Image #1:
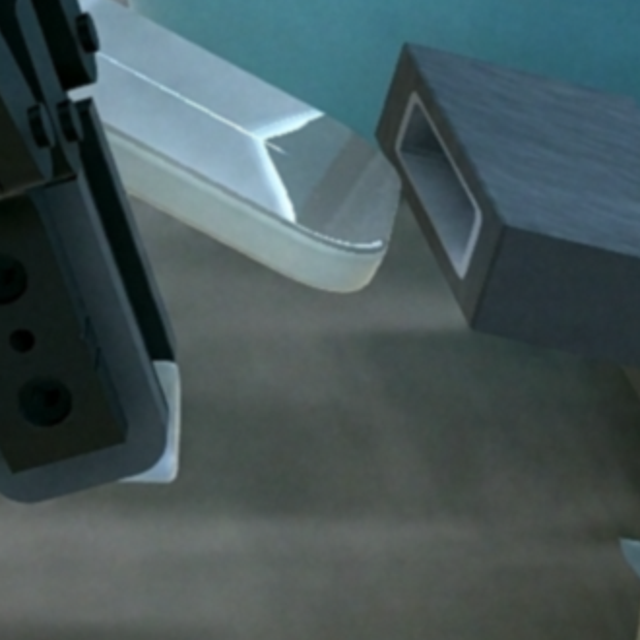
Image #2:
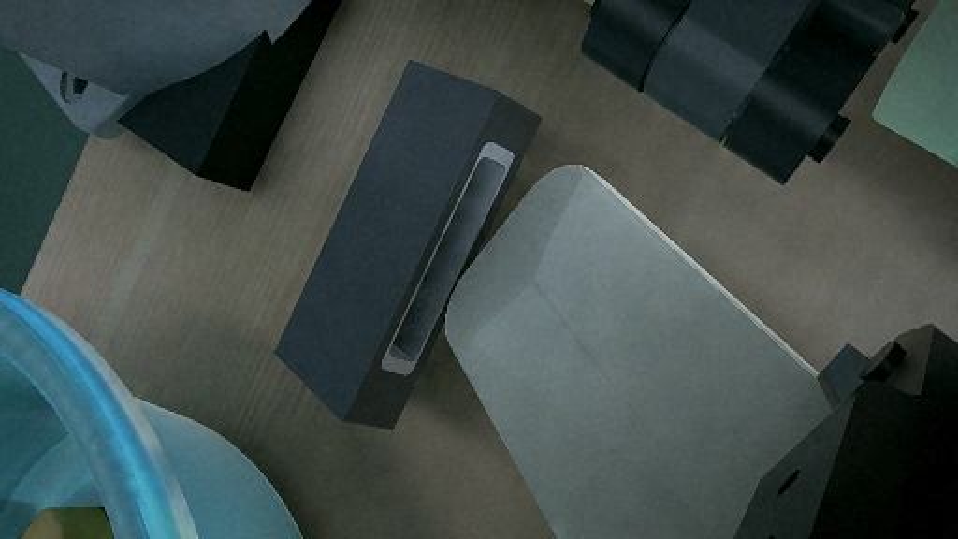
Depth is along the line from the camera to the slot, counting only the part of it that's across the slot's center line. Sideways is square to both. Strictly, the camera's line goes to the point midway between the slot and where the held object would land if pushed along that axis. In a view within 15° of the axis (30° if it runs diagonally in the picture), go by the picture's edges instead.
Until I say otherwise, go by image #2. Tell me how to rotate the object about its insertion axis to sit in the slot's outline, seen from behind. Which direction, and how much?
Counterclockwise, 5 degrees
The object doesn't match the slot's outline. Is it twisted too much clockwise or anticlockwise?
clockwise
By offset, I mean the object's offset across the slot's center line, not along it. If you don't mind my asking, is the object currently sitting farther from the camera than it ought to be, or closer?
farther
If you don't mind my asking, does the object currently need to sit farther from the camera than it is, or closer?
closer
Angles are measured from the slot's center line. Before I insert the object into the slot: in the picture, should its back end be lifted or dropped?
Lifted
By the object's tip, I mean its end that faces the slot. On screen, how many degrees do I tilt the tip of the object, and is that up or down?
14°, down
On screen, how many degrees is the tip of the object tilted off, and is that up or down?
14°, up
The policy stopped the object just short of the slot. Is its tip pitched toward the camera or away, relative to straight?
Its tip is pitched away from the camera.
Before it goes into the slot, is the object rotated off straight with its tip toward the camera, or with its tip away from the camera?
It's rotated with its tip away from the camera.
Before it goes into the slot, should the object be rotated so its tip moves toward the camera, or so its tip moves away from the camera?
It should be rotated so its tip moves toward the camera.
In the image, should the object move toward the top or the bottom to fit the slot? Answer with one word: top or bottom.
bottom
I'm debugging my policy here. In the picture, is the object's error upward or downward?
Upward
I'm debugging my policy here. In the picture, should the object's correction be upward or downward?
Downward
